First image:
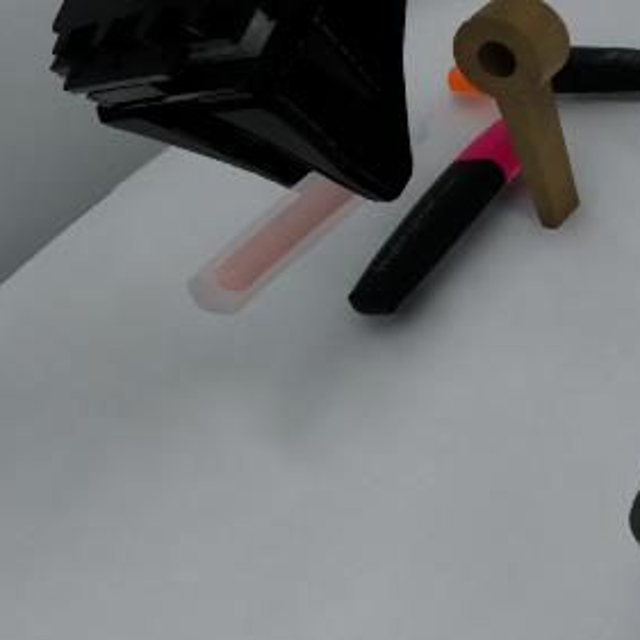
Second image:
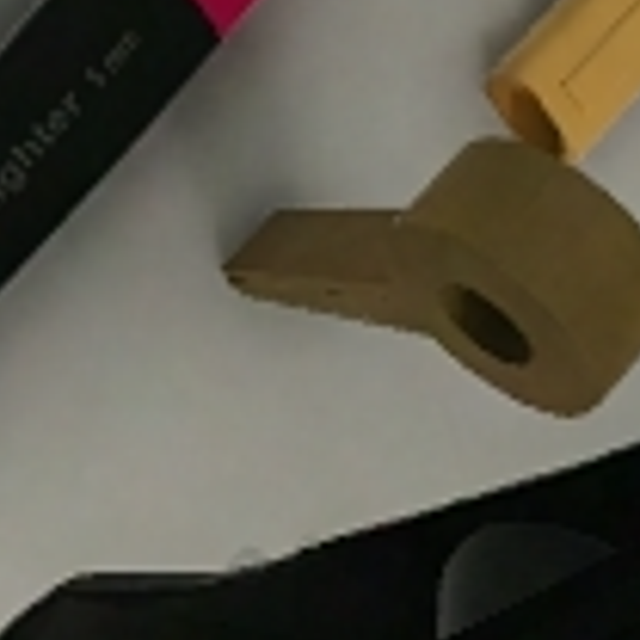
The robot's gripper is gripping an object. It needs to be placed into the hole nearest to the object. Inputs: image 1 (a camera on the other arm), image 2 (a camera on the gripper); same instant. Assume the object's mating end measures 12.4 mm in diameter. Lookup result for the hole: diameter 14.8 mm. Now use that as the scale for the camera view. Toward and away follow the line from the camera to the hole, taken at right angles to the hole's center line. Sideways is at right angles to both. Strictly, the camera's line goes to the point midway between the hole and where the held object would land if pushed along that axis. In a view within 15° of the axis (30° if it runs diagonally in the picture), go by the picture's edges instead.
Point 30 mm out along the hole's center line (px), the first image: [439, 111]
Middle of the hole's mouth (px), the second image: [484, 325]
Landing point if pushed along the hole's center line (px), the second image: [502, 334]
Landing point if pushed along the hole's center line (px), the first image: [497, 53]
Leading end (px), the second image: [322, 537]
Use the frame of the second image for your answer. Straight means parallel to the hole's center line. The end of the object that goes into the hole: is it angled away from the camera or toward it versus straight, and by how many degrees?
Away from the camera, 7°
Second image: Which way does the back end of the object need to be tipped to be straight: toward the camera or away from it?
The back end needs to be tipped away from the camera.
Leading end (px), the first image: [431, 113]
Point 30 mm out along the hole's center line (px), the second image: [329, 499]
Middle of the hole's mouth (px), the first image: [496, 59]
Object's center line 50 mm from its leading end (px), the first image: [311, 206]
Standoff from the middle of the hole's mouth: 34.5 mm
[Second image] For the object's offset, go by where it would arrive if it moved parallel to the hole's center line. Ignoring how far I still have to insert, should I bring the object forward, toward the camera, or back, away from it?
I should bring it back.
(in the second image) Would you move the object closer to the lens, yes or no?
No
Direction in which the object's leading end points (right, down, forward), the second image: [0.68, -0.69, 0.26]
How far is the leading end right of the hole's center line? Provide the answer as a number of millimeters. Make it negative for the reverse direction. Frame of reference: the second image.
2.4
